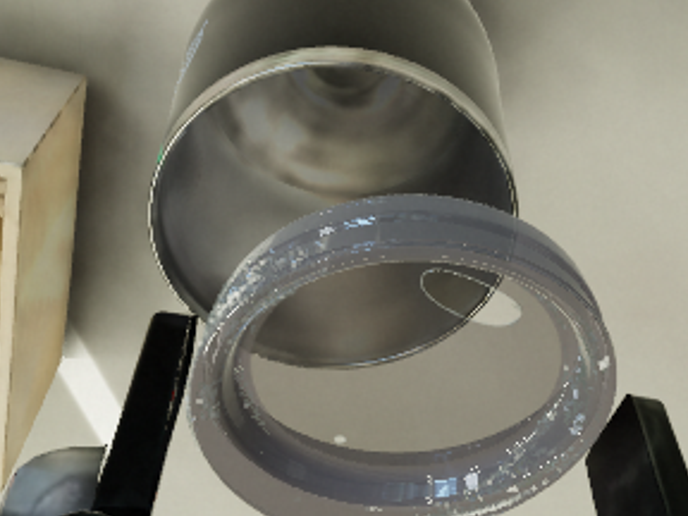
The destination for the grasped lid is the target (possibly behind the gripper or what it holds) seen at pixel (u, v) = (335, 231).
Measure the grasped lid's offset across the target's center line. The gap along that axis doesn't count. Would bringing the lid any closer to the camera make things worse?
No

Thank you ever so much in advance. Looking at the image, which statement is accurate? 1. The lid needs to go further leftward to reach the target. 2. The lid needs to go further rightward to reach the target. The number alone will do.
1

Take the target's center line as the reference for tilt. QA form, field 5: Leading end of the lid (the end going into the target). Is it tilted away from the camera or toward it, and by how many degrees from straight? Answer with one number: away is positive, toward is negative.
-6°
